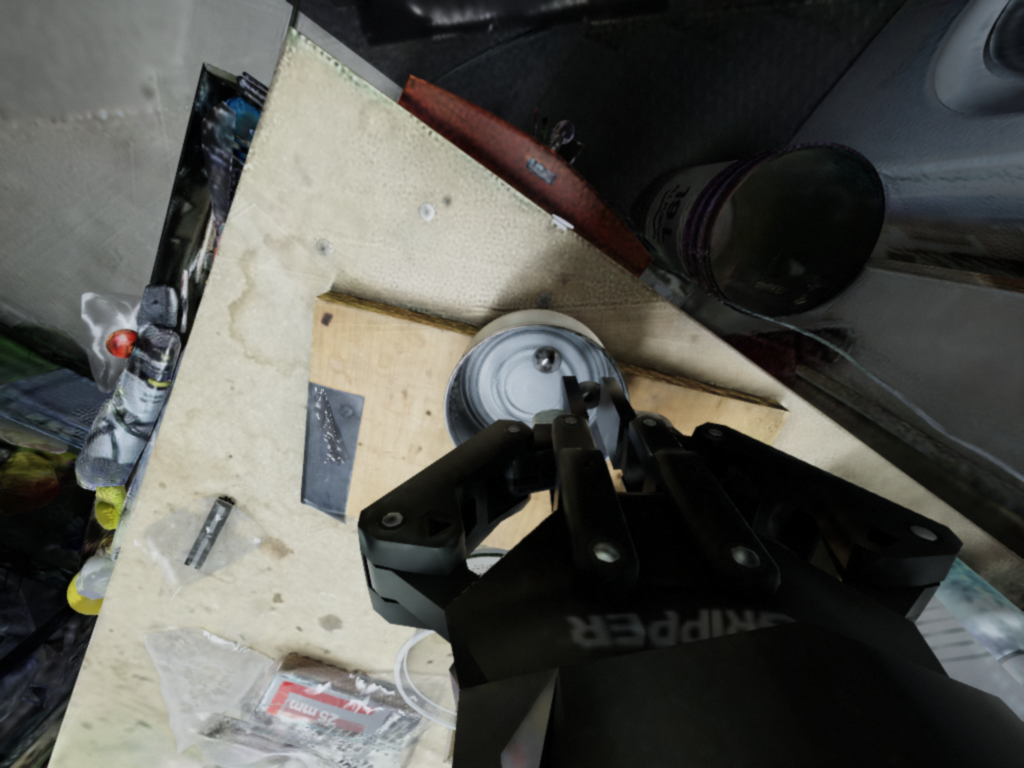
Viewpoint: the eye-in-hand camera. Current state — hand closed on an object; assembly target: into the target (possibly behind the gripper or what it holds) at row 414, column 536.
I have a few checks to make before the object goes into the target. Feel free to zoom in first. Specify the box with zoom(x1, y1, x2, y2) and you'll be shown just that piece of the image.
zoom(370, 110, 850, 590)
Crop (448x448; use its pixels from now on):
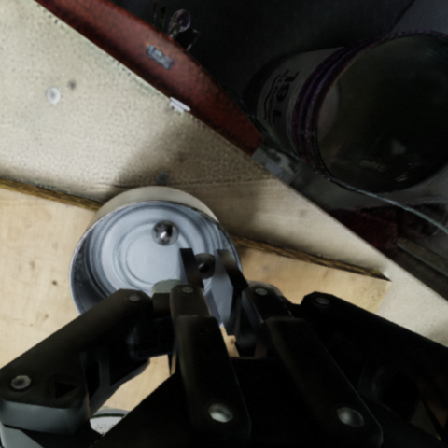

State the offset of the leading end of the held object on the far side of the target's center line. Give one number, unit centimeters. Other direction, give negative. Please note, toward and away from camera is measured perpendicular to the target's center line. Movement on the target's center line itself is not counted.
-0.88

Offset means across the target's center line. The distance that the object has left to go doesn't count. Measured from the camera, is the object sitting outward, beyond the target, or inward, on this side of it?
Inward

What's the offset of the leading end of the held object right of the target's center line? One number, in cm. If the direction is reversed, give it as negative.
2.39

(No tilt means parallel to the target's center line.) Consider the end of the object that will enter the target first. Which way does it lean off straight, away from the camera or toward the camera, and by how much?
Toward the camera, 11.0°

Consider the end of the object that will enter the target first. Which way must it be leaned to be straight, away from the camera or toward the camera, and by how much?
Away from the camera, 11.0°

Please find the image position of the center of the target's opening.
(154, 284)

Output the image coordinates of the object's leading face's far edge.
(204, 277)

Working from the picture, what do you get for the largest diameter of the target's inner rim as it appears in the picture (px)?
168

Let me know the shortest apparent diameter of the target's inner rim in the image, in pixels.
149

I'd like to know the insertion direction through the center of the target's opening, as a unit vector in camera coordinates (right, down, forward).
[0.03, -0.41, 0.91]

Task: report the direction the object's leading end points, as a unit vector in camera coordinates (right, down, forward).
[0.03, -0.58, 0.81]

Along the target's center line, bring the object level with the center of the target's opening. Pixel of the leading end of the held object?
(200, 260)
